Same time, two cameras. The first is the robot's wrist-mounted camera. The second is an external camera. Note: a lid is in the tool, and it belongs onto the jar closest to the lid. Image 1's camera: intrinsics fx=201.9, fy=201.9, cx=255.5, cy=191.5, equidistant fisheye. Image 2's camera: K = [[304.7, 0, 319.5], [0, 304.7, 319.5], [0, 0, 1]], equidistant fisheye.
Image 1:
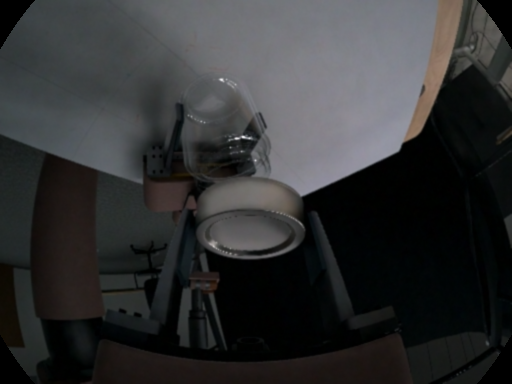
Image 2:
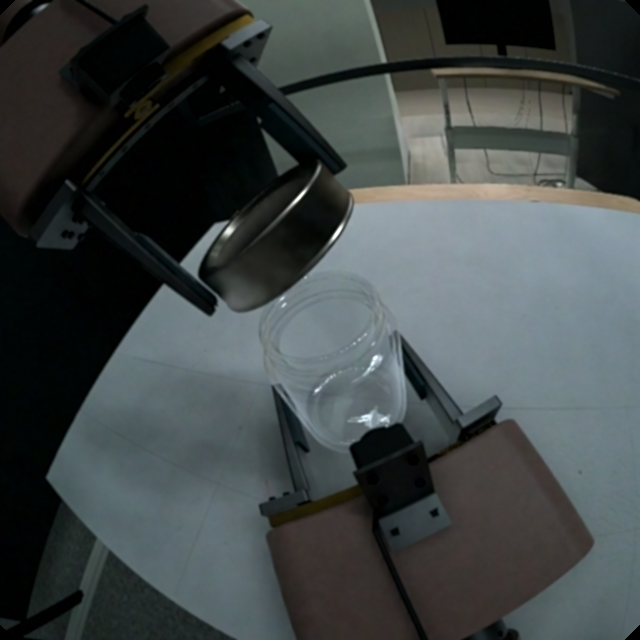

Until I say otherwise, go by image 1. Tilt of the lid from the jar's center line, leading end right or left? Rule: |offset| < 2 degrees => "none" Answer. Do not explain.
Right
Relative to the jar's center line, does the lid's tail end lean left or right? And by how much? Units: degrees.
13 degrees left
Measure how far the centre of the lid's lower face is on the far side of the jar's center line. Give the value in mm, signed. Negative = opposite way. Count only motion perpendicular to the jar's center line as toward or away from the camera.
-11.4
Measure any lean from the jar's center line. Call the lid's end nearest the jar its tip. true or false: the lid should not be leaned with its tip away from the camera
true
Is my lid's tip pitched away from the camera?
Yes.
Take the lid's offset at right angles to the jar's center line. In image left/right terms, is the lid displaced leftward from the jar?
No
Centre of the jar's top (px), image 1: (234, 181)
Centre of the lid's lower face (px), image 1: (250, 213)
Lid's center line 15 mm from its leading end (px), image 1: (250, 232)
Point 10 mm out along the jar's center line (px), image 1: (237, 192)
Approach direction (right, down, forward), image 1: [-0.27, -0.89, 0.37]
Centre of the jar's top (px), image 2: (316, 310)
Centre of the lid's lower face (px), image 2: (285, 245)
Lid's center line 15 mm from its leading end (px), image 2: (262, 222)
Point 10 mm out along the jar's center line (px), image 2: (310, 295)
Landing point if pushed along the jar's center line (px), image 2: (306, 296)
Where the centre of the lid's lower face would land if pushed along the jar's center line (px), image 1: (238, 173)
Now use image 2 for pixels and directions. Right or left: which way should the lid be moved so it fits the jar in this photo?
right
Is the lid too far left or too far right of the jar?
left
